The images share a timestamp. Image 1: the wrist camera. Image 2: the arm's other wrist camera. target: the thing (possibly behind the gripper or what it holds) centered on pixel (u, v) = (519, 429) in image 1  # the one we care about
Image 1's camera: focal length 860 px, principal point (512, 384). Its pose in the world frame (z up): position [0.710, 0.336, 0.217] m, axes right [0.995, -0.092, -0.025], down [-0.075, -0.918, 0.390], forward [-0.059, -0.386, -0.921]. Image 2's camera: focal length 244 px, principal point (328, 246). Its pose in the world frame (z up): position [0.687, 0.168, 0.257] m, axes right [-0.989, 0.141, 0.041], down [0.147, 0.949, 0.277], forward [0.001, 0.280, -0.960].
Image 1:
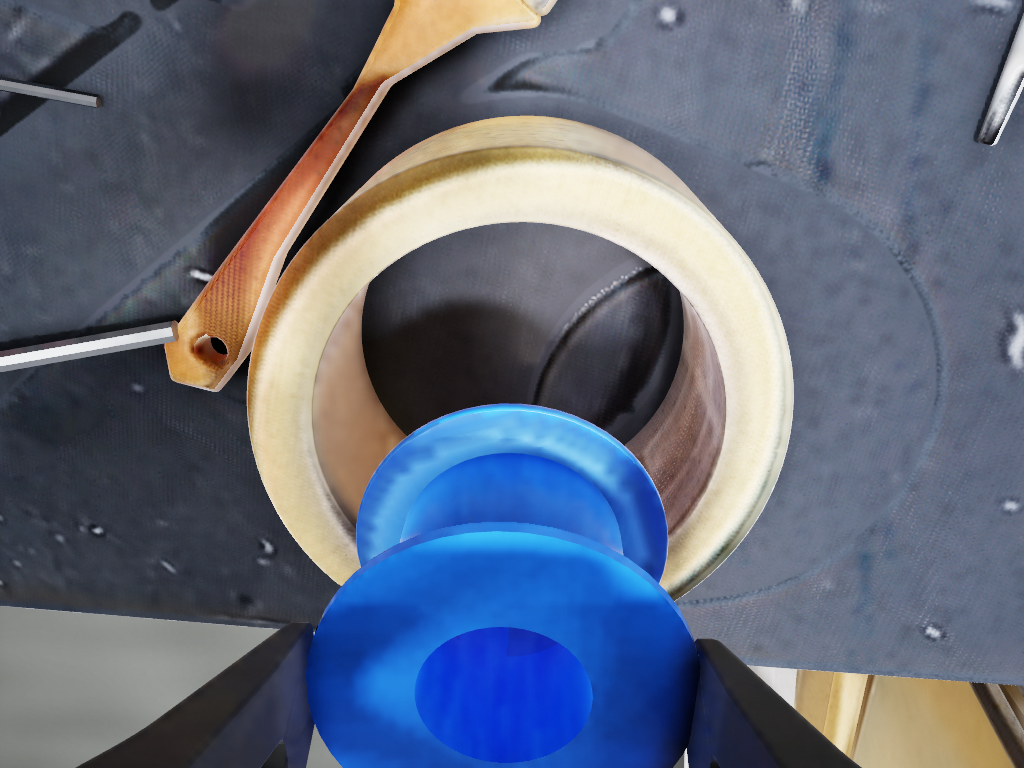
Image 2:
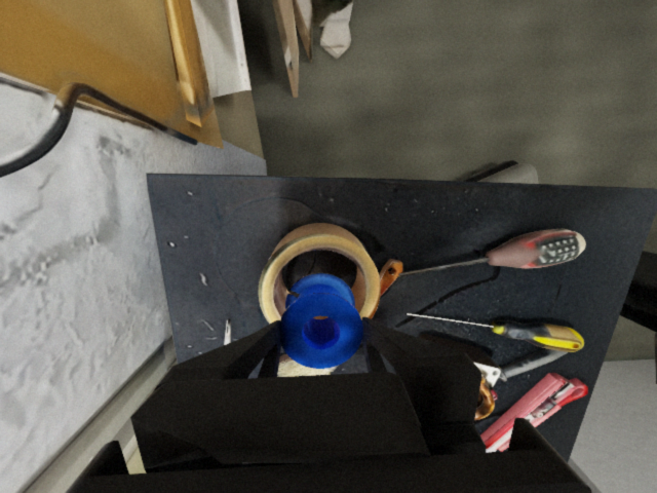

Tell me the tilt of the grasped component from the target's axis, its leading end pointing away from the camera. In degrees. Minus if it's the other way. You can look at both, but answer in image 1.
-1.5
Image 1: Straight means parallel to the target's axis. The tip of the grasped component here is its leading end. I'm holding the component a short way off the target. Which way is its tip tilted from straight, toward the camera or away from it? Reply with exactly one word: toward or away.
toward
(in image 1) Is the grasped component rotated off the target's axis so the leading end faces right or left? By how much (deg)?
0.0 degrees
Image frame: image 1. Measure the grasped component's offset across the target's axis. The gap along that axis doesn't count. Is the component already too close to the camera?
No
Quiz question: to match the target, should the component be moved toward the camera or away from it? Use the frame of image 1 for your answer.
Toward it
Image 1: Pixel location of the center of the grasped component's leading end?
(511, 541)
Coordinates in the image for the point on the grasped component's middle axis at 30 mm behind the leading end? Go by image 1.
(505, 674)
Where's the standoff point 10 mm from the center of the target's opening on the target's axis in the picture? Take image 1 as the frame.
(518, 453)
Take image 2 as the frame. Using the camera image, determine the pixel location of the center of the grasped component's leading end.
(320, 305)
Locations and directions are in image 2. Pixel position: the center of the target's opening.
(319, 294)
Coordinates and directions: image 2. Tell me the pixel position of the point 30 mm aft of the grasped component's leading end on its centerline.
(320, 329)
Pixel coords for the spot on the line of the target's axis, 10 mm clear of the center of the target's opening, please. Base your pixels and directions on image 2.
(319, 300)
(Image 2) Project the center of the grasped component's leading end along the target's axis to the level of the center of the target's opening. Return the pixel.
(320, 287)
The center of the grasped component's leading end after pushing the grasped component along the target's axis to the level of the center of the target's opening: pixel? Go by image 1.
(515, 458)
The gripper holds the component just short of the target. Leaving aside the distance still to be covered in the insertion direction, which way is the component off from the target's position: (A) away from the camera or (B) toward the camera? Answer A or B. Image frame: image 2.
B
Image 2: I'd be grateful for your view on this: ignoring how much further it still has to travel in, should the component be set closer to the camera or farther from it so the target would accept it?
farther
